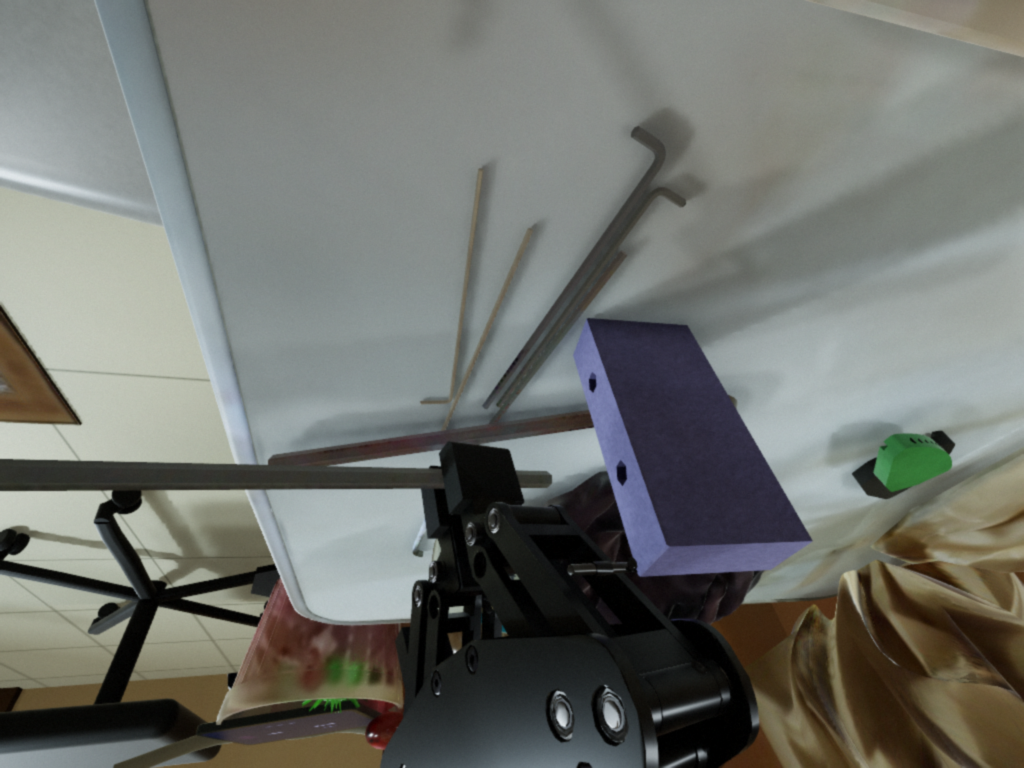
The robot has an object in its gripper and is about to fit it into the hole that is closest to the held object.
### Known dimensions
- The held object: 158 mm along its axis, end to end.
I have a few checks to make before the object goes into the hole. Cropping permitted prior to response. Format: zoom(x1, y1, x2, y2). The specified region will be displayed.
zoom(530, 410, 690, 570)
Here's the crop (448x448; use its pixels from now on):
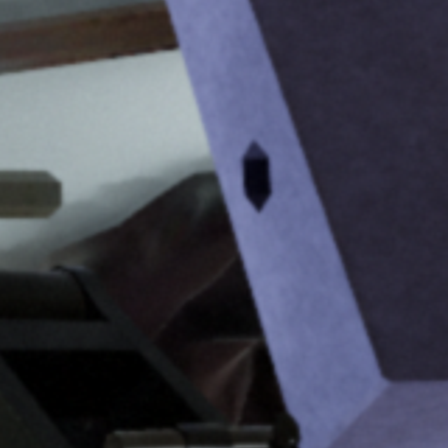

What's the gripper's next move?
Swing the object's back end 24° away from the camera, pivoting on its leading end. Move the object 2.0 mm up in the image. Then guide it straight in.

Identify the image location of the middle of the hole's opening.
(256, 175)

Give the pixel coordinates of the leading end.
(50, 194)

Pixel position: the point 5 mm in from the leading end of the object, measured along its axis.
(16, 194)

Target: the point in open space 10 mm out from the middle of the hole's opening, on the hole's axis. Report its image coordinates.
(175, 176)

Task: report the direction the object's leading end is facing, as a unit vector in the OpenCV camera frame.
[0.80, 0.13, 0.58]

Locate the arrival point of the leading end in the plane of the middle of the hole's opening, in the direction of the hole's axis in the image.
(258, 193)
